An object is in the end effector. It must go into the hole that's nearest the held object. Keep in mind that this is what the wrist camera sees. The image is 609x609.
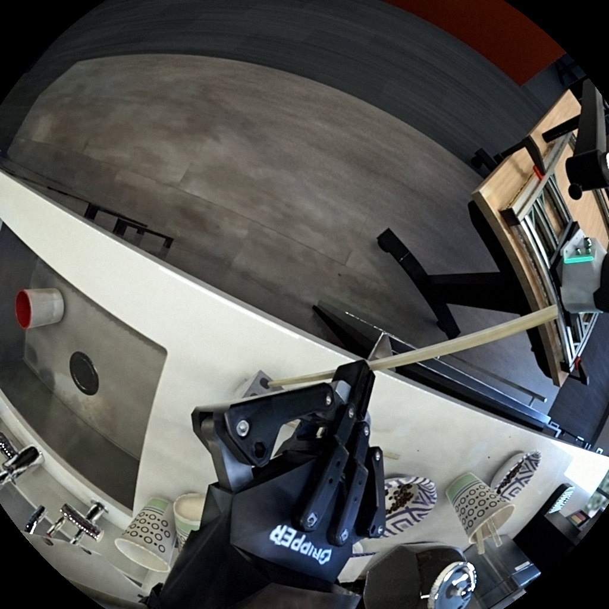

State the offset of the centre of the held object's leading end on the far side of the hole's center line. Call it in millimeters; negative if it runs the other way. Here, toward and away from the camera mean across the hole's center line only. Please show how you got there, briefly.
Leading end at (269, 384), hole at (265, 383)
Gap along the axis ≈ 2.4 mm
Pushed straight in, it lands at (268, 385)
Its miss has a component of 1.1 px farther from the camera
Scale that way ≈ 0.82 px/mm
Offset = 1.1 / 0.82 = 1.3 mm
So: 1.3
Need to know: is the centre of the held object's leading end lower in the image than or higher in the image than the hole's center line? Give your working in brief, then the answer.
Leading end at (269, 384), hole at (265, 383)
Gap along the axis ≈ 2.4 mm
Pushed straight in, it lands at (268, 385)
Its miss has a component of 3.6 px down in the image
Scale that way ≈ 1.1 px/mm
Offset = 3.6 / 1.1 = 3.3 mm
So: lower
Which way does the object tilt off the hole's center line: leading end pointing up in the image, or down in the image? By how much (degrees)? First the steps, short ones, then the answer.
Leading end at (269, 384)
50 mm back along its center line: (310, 378)
If it were straight, that would be at (303, 357)
The difference has a component of 20.2 px down in the image
At about 1.29 px/mm, that's 20.2 / 1.29 = 15.7 mm
Its rear end leans asin(15.7 / 50) = 18° that way, so its leading end points up in the image
So: up, 18°
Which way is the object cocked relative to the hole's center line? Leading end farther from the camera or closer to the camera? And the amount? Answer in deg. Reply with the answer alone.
farther, 7°
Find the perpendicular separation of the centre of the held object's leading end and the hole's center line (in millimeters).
3.6 mm
